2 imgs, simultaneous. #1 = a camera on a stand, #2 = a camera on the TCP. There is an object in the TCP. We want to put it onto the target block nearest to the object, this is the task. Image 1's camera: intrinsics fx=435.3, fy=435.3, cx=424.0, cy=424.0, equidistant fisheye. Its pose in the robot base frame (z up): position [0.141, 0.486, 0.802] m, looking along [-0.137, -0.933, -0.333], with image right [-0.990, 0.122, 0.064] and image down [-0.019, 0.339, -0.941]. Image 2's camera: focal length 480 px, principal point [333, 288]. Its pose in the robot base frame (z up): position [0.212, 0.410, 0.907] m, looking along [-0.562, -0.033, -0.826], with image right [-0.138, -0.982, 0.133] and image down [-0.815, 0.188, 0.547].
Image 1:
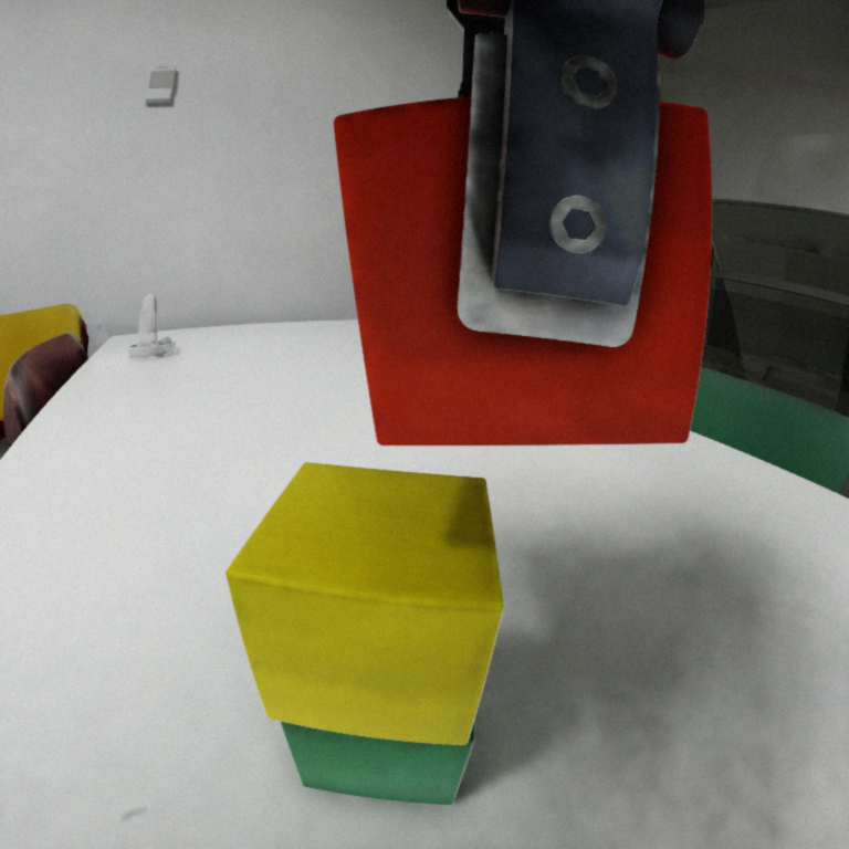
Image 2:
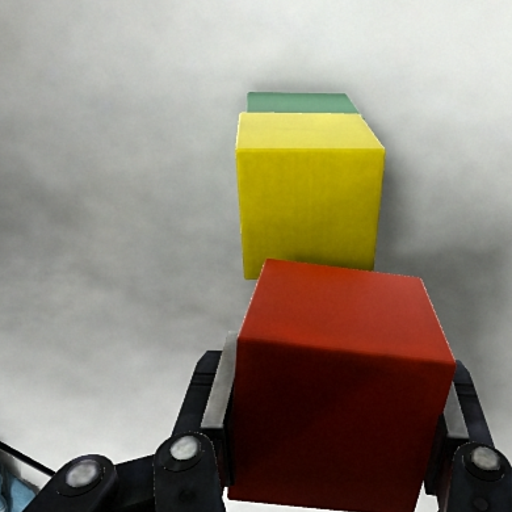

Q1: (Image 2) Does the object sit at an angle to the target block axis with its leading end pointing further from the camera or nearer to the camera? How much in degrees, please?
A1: further, 10 degrees
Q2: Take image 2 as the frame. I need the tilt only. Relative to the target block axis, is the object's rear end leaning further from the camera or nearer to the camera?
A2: nearer
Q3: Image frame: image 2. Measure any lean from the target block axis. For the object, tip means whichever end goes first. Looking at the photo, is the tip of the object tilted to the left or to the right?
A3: To the right.
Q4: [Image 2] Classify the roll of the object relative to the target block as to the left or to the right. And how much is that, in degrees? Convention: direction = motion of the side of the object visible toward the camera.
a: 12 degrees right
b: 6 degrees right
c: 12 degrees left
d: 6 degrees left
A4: b
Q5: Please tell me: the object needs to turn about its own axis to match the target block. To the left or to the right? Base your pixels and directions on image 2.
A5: left
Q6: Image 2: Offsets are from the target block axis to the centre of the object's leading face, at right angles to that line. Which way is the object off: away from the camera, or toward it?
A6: away
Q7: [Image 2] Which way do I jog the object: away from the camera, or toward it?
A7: toward
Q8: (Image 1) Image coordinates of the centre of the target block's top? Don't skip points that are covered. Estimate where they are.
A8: [378, 517]
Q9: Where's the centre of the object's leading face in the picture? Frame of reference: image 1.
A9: [527, 385]
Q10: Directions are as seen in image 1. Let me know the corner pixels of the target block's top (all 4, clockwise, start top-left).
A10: [303, 459], [487, 476], [506, 606], [221, 571]
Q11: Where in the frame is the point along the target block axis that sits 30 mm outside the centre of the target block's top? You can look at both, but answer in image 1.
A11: [382, 379]
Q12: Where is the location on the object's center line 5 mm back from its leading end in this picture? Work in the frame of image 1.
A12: [527, 361]
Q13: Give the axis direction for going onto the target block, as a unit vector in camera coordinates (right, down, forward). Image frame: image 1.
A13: [-0.06, 0.94, 0.33]
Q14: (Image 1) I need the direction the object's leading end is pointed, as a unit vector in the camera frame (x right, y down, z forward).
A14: [0.09, 0.89, 0.45]
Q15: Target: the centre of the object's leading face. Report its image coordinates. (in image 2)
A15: [333, 334]
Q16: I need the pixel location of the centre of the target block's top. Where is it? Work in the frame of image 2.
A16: [311, 219]
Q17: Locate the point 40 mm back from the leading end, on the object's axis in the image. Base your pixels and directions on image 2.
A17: [333, 413]
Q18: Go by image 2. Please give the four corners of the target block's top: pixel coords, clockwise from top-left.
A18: [234, 148], [387, 149], [374, 277], [243, 281]
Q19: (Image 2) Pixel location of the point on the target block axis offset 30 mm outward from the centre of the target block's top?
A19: [320, 262]
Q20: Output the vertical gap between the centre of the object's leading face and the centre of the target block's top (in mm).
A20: 30.0 mm
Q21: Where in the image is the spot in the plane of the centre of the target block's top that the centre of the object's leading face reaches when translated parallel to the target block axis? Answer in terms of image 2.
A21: [323, 286]
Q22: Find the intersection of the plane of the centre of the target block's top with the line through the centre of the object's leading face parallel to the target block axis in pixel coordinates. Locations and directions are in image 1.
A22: [507, 515]
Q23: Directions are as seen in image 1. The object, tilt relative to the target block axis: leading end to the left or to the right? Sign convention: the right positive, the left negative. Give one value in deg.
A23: 8
